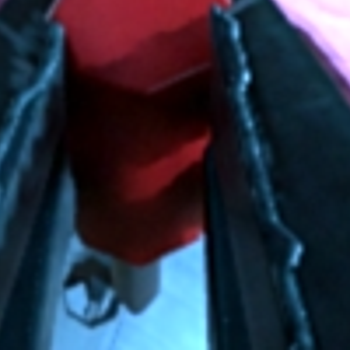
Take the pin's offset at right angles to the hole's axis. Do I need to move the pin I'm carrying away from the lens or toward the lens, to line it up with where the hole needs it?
I need to move it away from the lens.
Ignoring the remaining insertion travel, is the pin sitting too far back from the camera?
No.
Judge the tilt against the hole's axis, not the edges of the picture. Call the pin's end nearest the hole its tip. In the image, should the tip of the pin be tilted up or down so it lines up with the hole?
up
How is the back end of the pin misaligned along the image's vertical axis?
Tilted up
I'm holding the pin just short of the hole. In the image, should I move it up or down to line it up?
up
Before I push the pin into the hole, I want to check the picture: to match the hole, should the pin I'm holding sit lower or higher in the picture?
higher
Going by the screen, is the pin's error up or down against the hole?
The error is down on the screen.
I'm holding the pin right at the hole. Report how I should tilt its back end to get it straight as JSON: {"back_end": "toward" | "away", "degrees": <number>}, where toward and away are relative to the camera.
{"back_end": "away", "degrees": 19}
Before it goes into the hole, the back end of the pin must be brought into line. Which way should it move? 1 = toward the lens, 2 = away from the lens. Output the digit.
2
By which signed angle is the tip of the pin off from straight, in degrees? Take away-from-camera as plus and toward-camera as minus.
+19°
